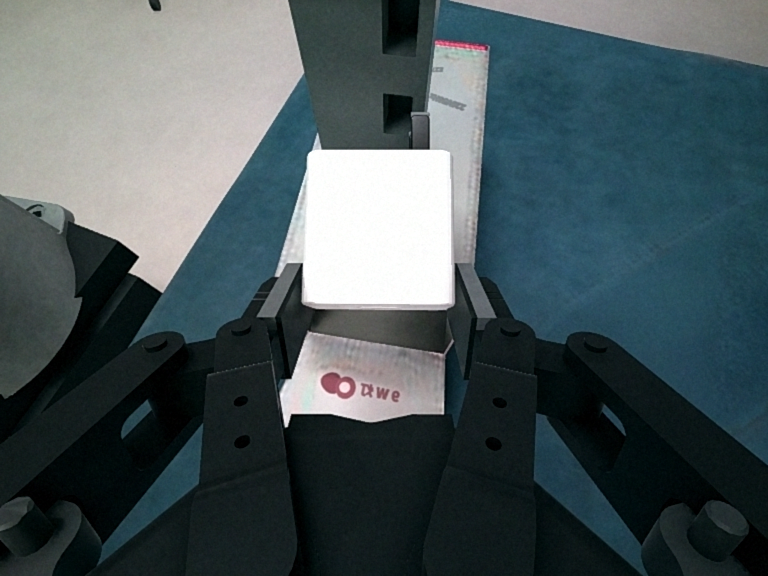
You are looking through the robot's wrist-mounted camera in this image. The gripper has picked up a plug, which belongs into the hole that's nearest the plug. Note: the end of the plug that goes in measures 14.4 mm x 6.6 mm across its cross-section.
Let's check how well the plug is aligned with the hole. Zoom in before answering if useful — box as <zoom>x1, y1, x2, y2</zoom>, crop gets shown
<zoom>310, 20, 550, 260</zoom>
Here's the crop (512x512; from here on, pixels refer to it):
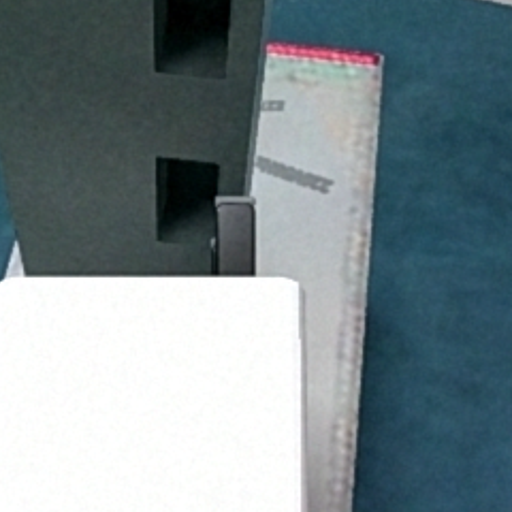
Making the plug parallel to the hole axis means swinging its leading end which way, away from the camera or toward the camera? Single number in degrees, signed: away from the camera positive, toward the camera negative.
+15
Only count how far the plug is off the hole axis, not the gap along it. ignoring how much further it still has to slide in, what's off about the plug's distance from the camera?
it's too close
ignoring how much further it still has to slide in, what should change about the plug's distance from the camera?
make it farther
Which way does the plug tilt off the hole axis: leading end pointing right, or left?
Left
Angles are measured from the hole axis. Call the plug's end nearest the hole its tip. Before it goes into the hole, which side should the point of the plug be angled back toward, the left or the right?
It should be angled back toward the right.
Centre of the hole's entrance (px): (186, 204)
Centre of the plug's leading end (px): (232, 219)
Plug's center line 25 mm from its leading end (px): (232, 356)
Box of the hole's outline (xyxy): [155, 156, 219, 248]
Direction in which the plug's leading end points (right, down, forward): [0.01, -0.99, 0.12]
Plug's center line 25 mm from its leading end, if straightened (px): (211, 333)
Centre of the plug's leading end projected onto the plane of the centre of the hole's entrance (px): (235, 205)
